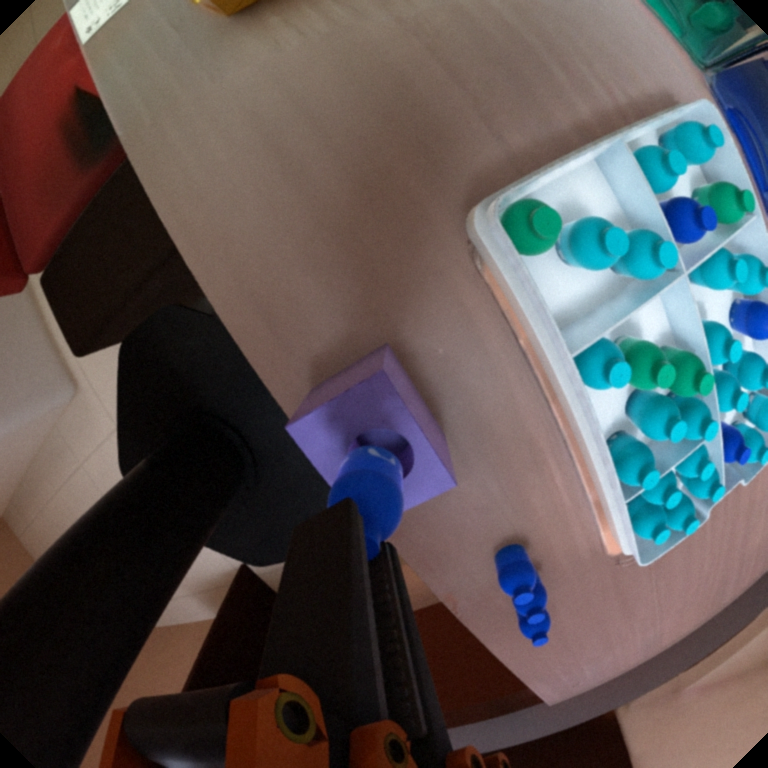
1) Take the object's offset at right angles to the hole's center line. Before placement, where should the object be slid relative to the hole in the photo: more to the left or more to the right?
It should be slid more to the right.

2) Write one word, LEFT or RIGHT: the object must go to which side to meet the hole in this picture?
RIGHT

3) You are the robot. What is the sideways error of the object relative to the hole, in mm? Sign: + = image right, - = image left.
-2.9 mm

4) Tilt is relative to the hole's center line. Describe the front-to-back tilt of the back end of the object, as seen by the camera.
Leaning away from the camera

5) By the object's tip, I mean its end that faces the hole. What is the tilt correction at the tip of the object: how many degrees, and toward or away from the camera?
2.8° away from the camera
